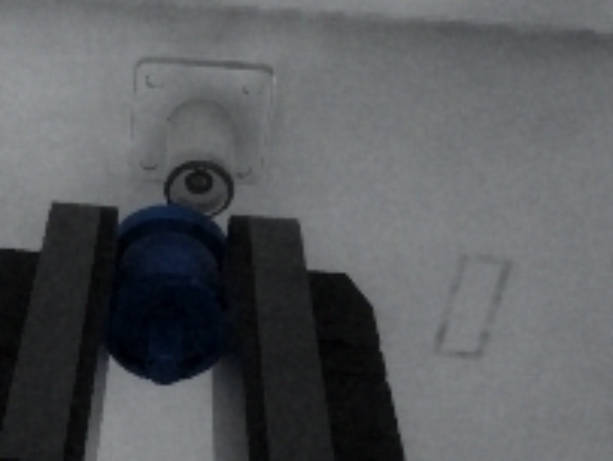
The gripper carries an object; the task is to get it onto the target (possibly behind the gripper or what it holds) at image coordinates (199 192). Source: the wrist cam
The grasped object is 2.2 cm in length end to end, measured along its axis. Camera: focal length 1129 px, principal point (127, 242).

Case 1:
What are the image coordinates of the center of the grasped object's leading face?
(168, 258)
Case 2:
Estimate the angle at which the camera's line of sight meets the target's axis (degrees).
34°
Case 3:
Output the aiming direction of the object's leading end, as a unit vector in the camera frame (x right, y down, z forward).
[0.05, -0.48, 0.88]
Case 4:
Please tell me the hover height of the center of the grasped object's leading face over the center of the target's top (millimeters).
11.0 mm
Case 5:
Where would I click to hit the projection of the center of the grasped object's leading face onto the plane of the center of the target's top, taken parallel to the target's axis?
(170, 203)
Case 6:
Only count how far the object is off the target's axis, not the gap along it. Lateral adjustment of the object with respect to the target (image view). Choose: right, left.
Right
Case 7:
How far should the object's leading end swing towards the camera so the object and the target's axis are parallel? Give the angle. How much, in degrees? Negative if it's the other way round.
8
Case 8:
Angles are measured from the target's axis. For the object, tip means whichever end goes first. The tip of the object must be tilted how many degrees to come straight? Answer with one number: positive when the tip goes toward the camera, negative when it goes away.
+8°
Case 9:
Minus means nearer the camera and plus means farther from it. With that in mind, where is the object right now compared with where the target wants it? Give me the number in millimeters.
+1.6 mm
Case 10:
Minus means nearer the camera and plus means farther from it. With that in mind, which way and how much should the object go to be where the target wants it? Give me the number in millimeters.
-1.6 mm
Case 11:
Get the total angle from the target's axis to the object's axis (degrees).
8°
